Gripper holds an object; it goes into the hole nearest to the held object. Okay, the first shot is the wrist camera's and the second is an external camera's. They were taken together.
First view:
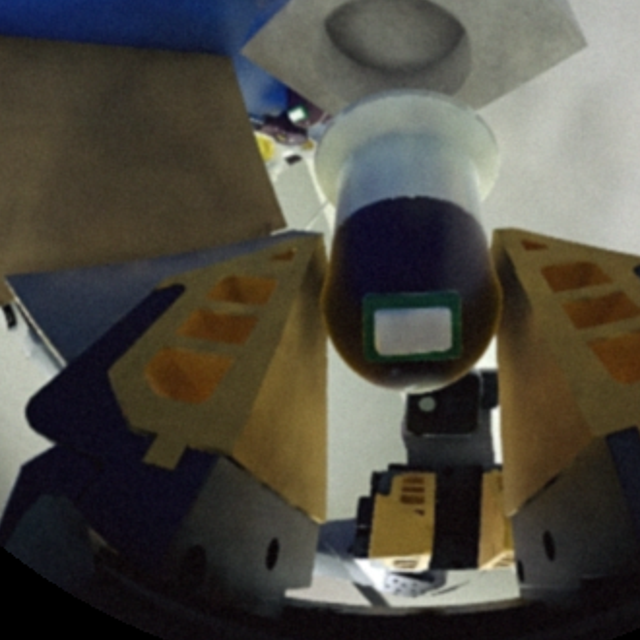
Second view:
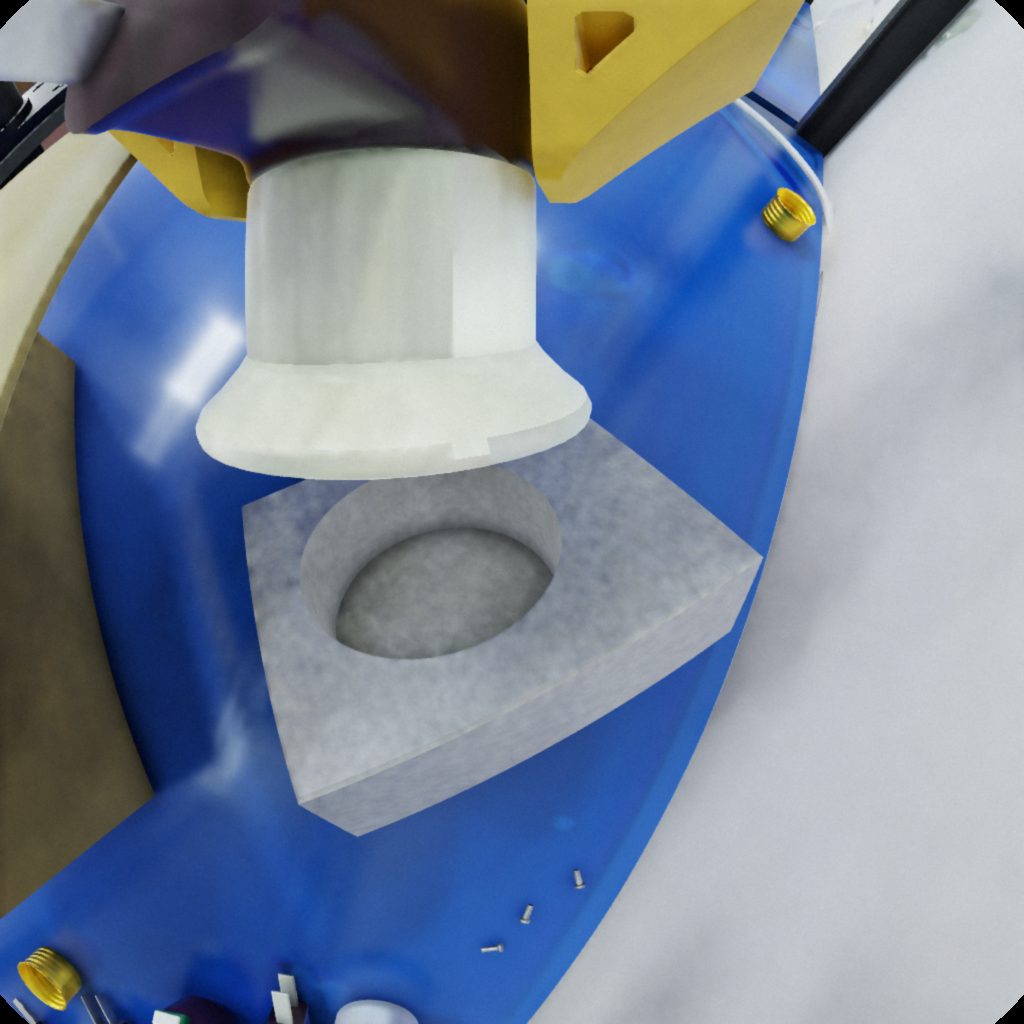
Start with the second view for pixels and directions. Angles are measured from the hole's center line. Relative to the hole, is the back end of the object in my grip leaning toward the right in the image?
Yes
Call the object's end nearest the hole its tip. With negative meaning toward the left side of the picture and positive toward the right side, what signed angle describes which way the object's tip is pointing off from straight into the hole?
-11°
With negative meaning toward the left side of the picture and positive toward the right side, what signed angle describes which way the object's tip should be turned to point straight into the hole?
+11°
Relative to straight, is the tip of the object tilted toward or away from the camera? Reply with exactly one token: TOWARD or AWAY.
TOWARD
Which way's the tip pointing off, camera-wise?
Toward the camera.
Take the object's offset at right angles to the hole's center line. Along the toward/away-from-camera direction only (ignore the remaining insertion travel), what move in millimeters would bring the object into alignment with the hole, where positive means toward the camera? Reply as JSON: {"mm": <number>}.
{"mm": -9.4}
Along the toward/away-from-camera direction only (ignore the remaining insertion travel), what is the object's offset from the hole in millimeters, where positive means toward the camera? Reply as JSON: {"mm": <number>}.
{"mm": 9.4}
